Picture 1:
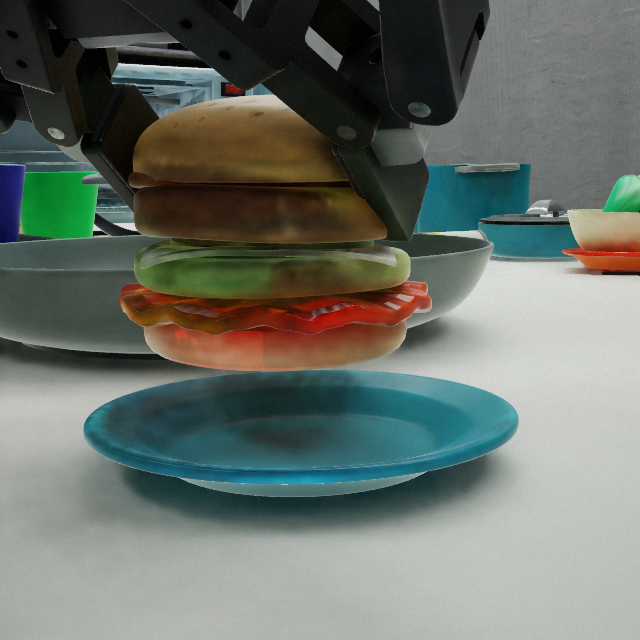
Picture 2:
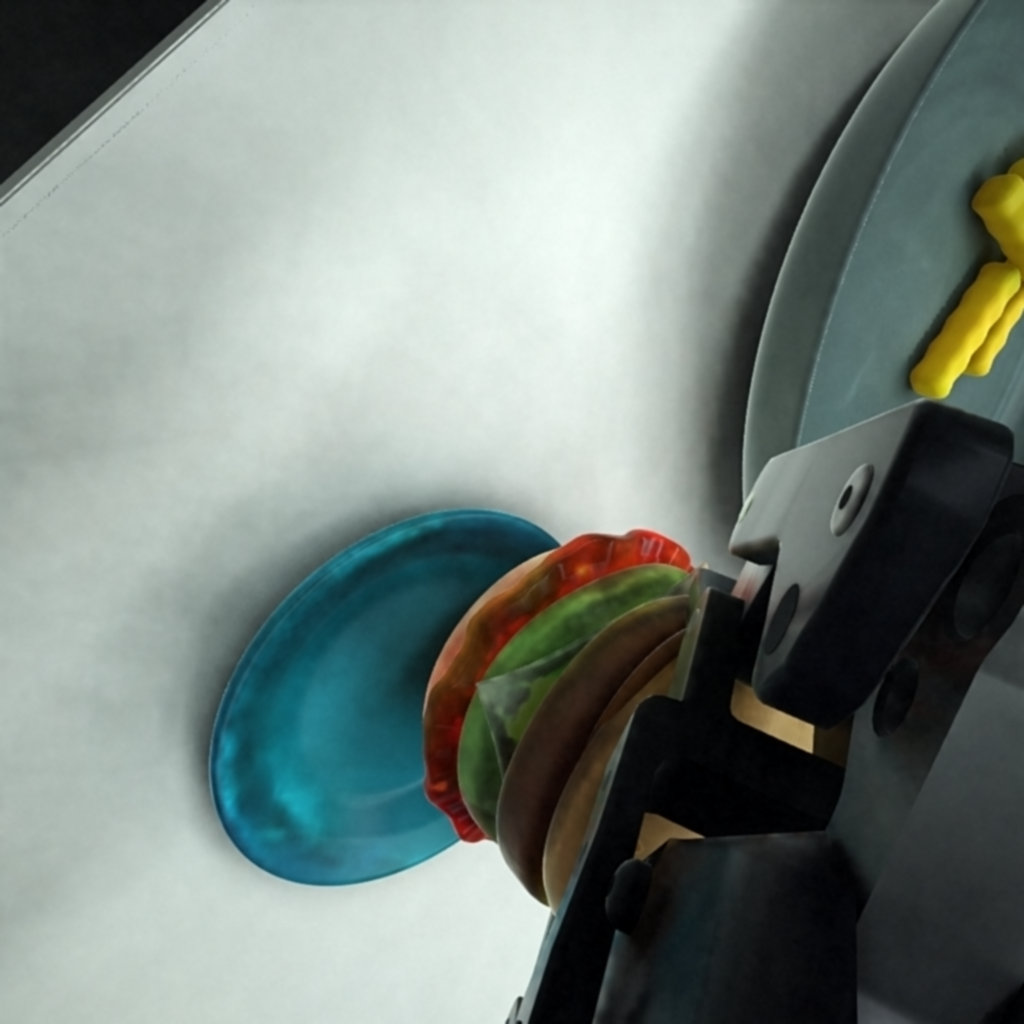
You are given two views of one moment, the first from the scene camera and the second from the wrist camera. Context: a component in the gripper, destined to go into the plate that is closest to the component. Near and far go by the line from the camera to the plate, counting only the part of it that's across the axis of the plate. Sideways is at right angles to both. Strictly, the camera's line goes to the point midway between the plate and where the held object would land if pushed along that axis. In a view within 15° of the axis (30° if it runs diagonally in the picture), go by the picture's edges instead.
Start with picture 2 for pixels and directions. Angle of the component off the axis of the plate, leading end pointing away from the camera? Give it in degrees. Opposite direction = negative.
-1
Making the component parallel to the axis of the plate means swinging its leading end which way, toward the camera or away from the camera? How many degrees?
1 degree away
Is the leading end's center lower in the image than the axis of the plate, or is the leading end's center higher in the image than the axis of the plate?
higher
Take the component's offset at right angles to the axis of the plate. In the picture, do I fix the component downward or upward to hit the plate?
Fix it downward in the picture.
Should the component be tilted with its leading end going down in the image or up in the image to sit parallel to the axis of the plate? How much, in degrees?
1 degree down
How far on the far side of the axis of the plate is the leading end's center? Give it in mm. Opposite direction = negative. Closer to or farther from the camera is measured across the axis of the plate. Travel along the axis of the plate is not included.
+5.4
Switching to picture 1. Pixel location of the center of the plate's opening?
(301, 409)
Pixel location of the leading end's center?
(273, 350)
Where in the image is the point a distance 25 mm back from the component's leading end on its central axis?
(273, 252)
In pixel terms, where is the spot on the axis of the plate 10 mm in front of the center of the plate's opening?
(300, 367)
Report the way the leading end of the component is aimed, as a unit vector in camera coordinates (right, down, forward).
[-0.01, 0.99, 0.15]
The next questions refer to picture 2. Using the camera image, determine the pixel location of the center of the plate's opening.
(432, 708)
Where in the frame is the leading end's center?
(537, 664)
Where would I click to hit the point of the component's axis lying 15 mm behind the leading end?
(577, 699)
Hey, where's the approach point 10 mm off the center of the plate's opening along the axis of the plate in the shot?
(454, 732)
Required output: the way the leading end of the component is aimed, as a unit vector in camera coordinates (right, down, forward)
[-0.58, -0.38, 0.72]
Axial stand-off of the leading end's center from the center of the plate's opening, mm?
10.1 mm
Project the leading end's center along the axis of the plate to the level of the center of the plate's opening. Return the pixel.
(512, 643)
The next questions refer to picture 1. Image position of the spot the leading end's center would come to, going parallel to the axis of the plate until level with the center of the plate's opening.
(274, 388)
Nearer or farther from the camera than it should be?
farther
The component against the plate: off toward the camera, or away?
away
